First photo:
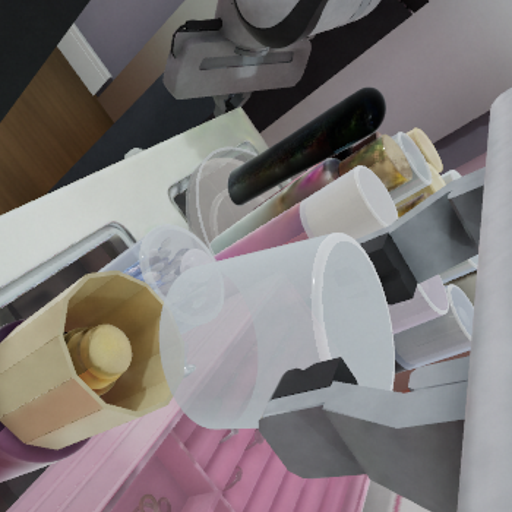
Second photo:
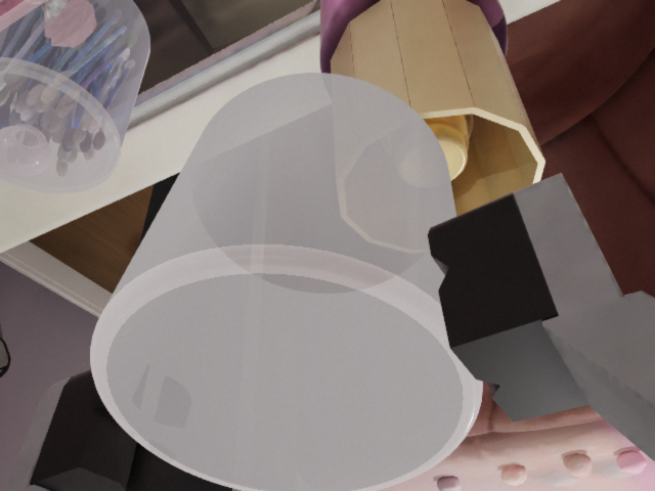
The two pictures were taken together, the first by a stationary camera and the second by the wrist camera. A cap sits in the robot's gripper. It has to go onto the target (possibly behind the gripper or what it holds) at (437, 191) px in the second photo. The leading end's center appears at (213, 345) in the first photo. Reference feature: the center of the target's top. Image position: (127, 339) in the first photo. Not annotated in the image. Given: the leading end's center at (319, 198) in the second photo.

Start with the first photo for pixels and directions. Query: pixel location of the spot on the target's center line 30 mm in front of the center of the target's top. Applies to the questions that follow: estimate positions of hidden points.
(199, 298)
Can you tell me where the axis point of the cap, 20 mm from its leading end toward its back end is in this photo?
(271, 337)
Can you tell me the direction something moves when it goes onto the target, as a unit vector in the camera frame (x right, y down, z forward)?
[-0.67, 0.41, 0.62]
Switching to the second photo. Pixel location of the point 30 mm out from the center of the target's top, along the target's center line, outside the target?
(463, 315)
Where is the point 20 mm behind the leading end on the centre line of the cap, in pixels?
(309, 267)
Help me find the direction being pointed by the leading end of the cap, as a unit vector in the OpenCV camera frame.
[0.07, -0.62, 0.78]
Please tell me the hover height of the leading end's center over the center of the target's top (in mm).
8
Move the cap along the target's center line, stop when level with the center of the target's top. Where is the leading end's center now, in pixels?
(318, 168)
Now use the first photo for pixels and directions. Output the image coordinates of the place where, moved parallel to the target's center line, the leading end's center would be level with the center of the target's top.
(195, 353)
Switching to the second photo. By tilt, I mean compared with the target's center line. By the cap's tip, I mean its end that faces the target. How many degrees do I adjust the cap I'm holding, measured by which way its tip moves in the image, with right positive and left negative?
-3°
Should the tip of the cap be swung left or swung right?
It should be swung left.
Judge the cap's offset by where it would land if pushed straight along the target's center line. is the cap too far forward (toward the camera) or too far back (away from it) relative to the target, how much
too far forward, 11 mm
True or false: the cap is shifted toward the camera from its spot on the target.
True
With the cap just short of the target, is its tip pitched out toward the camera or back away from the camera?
Back away from the camera
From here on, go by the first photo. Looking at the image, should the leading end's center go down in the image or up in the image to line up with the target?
up
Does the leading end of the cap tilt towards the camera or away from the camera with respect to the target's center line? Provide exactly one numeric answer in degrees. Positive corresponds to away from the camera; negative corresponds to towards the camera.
-2
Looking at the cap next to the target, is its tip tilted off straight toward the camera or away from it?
Its tip is tilted off toward the camera.
